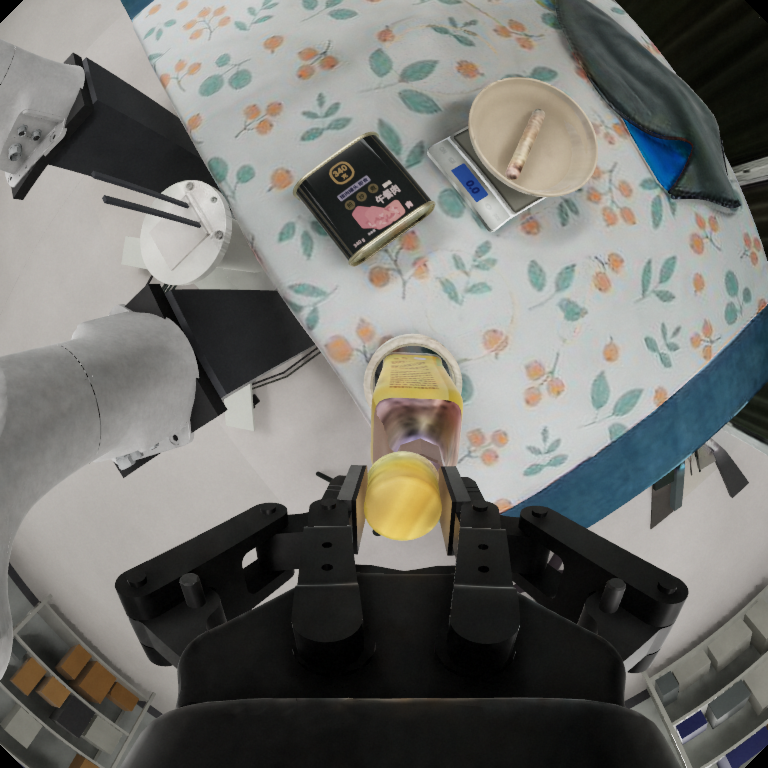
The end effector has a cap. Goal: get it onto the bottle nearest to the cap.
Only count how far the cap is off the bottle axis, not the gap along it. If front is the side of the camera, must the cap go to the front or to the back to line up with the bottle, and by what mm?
To the back, 2.1 mm.
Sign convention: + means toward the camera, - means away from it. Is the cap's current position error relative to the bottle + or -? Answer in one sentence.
The error is +.
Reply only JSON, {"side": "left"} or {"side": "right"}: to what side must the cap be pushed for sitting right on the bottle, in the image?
{"side": "right"}
